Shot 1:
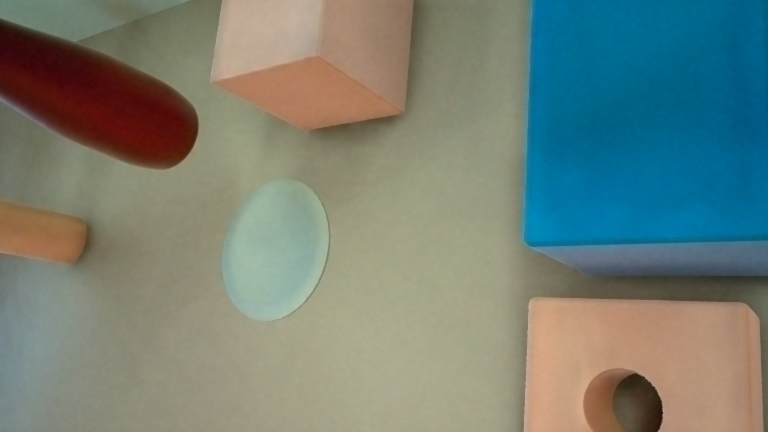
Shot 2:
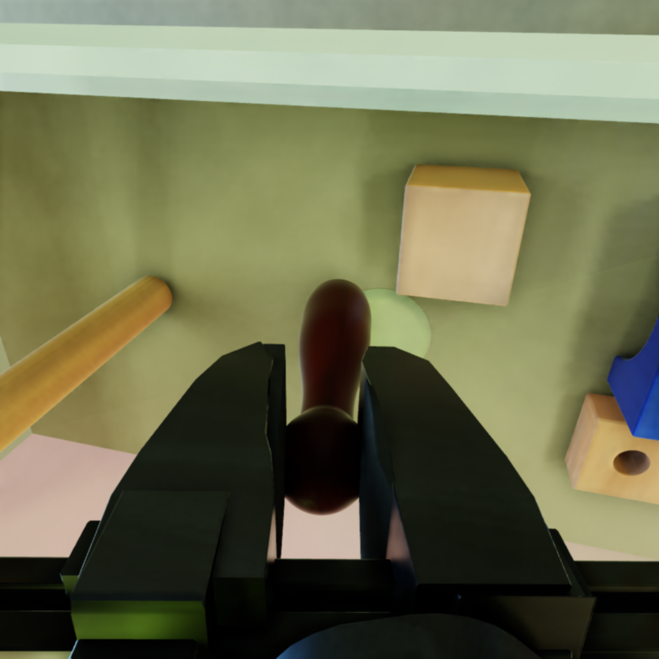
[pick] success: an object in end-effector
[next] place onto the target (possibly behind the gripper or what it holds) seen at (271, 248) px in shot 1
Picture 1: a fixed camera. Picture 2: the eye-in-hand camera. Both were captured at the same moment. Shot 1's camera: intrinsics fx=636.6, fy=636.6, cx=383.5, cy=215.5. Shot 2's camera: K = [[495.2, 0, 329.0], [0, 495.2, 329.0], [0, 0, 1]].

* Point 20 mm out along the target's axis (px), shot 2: (372, 363)
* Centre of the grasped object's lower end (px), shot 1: (169, 133)
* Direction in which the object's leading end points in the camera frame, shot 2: [0.06, -0.49, 0.87]

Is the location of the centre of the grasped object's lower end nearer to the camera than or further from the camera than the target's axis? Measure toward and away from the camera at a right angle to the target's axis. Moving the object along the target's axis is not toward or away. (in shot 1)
Further

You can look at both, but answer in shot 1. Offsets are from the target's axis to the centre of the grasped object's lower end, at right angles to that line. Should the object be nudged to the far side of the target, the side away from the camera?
No
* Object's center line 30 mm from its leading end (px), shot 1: (50, 79)
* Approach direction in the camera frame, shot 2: [0.23, -0.46, 0.86]
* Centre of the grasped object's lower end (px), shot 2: (338, 304)
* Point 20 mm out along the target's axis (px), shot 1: (205, 230)
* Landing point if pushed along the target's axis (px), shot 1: (251, 166)
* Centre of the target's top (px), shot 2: (381, 333)
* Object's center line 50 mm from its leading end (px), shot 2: (326, 416)

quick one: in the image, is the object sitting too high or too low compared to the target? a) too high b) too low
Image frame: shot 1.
a

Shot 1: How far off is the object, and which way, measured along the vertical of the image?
17.4 mm toward the top
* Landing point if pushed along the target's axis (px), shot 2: (354, 273)

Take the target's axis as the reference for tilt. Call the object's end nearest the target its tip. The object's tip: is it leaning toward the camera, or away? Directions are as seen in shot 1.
away
